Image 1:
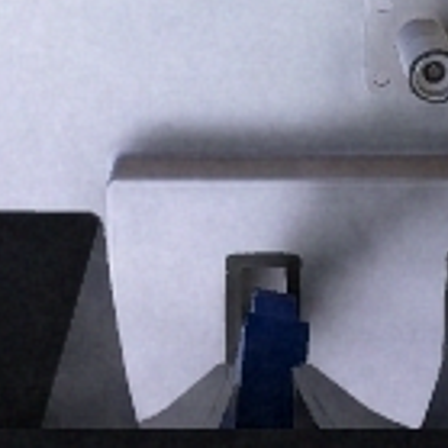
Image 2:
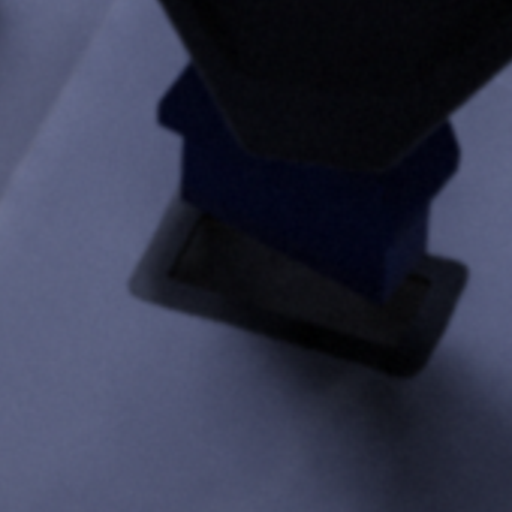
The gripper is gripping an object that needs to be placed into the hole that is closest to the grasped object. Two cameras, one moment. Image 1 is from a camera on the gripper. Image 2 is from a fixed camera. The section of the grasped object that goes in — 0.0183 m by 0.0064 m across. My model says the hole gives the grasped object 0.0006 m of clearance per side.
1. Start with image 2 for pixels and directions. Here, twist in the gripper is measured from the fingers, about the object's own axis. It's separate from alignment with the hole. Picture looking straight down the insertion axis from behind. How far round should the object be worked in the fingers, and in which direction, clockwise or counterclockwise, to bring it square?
10° counterclockwise
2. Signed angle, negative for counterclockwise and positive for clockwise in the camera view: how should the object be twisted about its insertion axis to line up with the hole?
-10°
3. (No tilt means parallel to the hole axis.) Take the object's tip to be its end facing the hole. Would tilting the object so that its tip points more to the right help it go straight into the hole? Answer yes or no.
yes
